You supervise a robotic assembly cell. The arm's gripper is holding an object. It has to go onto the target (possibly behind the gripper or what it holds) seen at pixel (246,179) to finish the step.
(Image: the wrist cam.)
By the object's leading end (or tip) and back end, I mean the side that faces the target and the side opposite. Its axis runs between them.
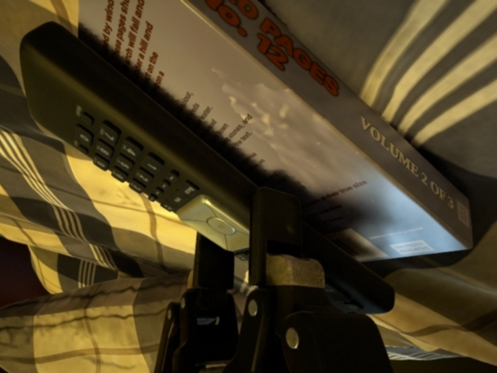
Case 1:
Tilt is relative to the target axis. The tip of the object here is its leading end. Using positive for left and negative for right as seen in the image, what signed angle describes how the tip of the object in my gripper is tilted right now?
-2°
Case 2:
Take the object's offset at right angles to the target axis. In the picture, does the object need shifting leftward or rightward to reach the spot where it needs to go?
It needs shifting rightward.
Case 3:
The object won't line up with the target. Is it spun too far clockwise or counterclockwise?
It's spun 2° too far clockwise.
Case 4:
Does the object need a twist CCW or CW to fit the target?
It needs a 2° twist CCW.
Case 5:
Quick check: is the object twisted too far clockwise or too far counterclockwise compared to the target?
clockwise
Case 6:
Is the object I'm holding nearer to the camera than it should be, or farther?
It's farther than it should be.
